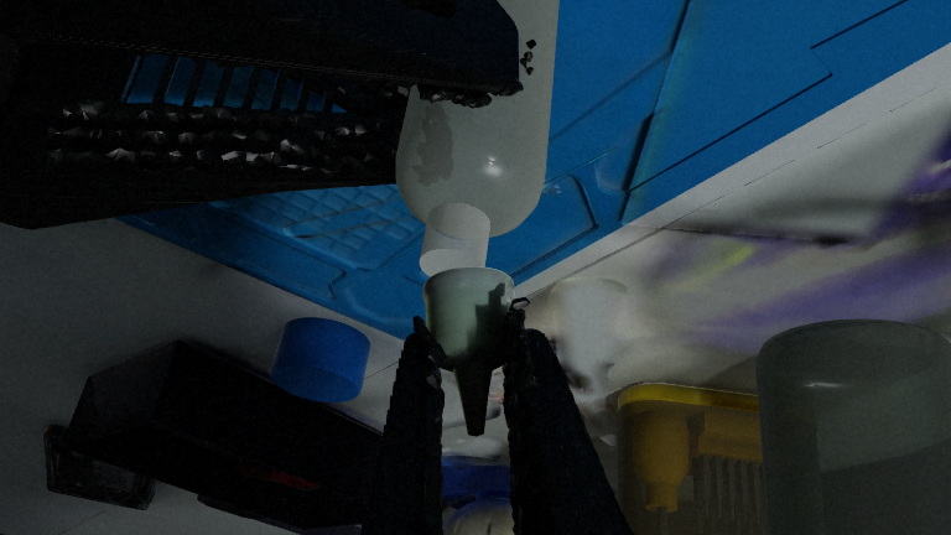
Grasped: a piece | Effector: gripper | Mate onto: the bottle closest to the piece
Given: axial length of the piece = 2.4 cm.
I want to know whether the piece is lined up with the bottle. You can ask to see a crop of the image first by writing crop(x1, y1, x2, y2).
crop(370, 220, 660, 510)
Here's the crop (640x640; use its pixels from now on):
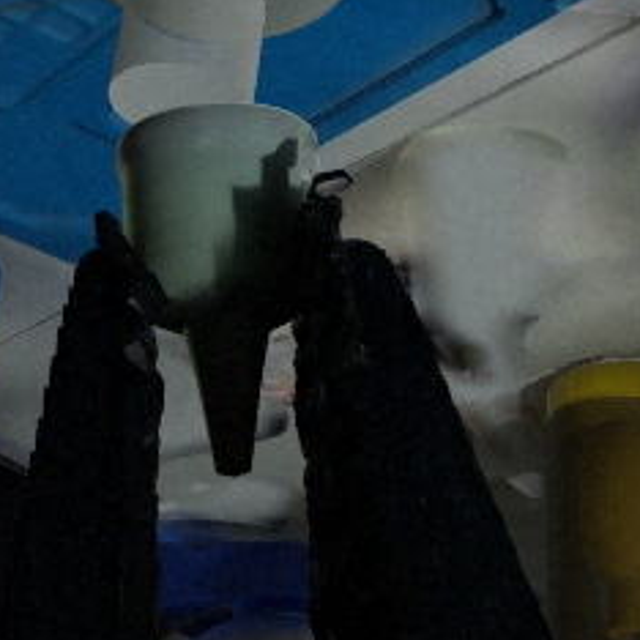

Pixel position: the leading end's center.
[216, 147]

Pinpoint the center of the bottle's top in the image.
[179, 103]

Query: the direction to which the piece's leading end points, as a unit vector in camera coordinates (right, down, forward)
[-0.06, -0.89, 0.45]

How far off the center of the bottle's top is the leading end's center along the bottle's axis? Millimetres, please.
3.9 mm

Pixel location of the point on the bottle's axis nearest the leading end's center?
[172, 147]

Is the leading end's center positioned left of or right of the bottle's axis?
right

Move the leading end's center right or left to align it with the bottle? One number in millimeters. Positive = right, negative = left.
-3.2

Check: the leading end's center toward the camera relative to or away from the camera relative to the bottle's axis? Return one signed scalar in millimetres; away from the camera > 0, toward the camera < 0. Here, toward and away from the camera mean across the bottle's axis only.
-0.9

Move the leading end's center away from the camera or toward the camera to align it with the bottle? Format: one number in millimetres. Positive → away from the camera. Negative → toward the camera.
0.9

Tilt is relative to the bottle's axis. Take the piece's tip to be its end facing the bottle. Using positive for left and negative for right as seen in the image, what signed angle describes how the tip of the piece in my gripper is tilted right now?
10°

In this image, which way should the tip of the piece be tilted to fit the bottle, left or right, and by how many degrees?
Right, 10 degrees
